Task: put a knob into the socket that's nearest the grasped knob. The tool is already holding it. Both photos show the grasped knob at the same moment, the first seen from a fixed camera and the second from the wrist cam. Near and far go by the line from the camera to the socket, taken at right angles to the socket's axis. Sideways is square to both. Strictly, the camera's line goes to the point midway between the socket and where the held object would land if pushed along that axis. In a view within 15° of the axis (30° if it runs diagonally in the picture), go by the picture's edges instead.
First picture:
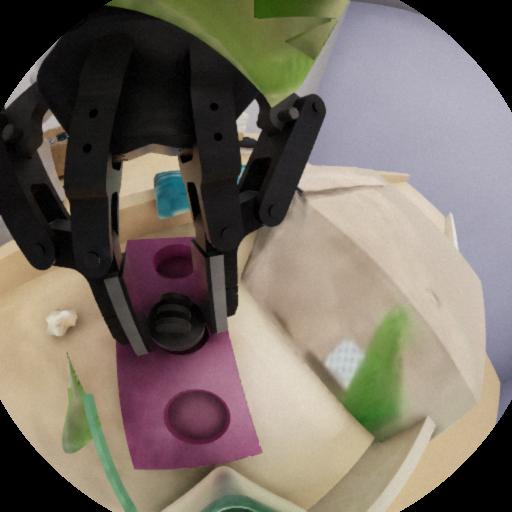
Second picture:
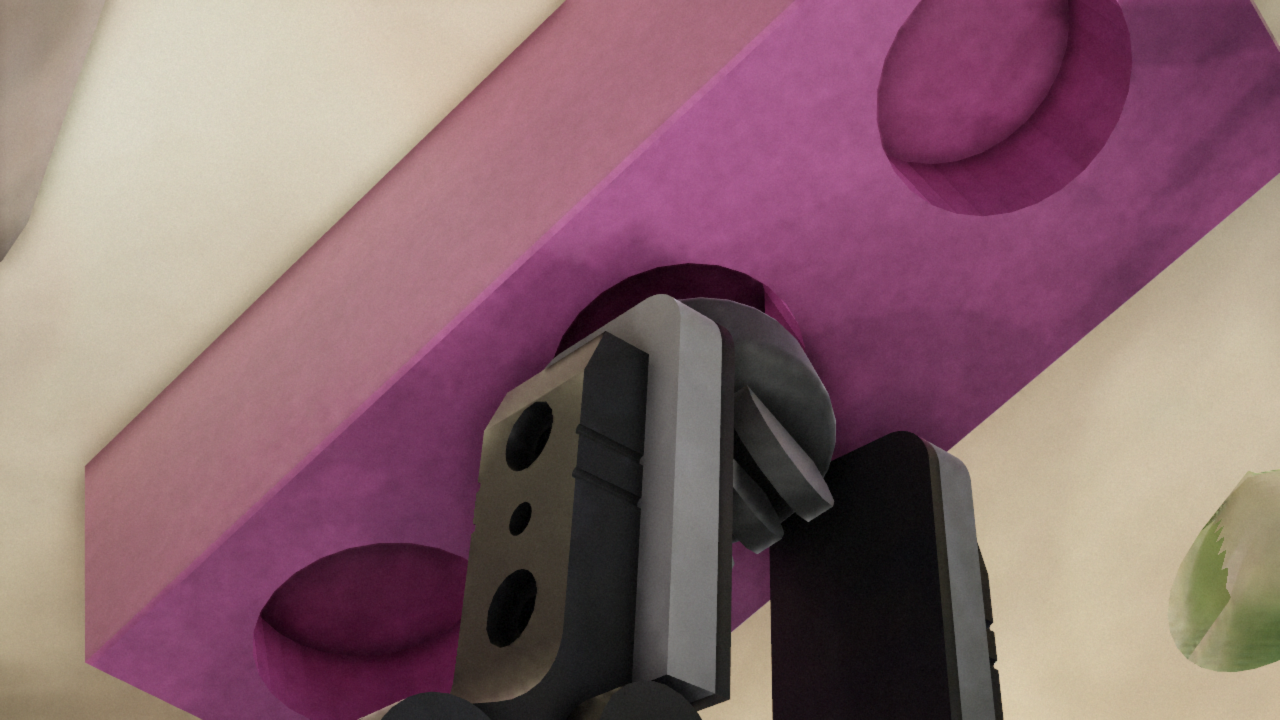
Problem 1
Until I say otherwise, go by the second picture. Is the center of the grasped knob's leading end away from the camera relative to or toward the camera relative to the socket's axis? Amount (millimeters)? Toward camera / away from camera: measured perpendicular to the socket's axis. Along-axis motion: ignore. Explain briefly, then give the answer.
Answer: The second picture: leading end at (690, 400), socket at (680, 379)
The first picture: leading end at (176, 327), socket at (181, 328)
Let g be the gap along the axis, d the offset away from the second picture's camera, and s the offset to the right in the second picture
s ≈ -0.1 mm
In the second picture it looks 2.4 mm out along the axis: 0.64 g + 0.77 d = 2.4
In the first picture it looks -1.9 mm across the axis (right is positive): -0.92 d - 0.38 s = -1.9
Solving: g = 1.2 mm, d = 2.1 mm
Answer: Away, 2.1 mm
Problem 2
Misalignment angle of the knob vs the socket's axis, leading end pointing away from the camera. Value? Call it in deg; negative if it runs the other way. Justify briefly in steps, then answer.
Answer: If it were straight, the knob would be seen about 40° from end-on
It's seen about 41° from end-on
Its tail end leans 41 - 40 = 1° away from the camera, so its leading end points toward the camera
Answer: -1
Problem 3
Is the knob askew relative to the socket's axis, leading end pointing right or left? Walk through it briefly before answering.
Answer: Leading end at (690, 400)
20 mm back along its center line: (747, 525)
If it were straight, that would be at (757, 518)
The difference has a component of 11.9 px left
At about 10.43 px/mm, that's 11.9 / 10.43 = 1.1 mm
Its tail end leans asin(1.1 / 20) = 3° that way, so its leading end points right
Answer: Right
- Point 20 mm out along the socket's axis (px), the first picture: (177, 313)
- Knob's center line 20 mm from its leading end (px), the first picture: (172, 308)
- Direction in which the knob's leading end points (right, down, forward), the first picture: [-0.23, 0.69, 0.69]
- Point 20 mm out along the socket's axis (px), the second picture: (745, 496)
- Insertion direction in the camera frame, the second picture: [-0.29, -0.55, 0.79]
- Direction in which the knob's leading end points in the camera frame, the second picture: [-0.25, -0.58, 0.78]
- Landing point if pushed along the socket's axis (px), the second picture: (687, 393)
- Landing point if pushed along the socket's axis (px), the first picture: (177, 328)
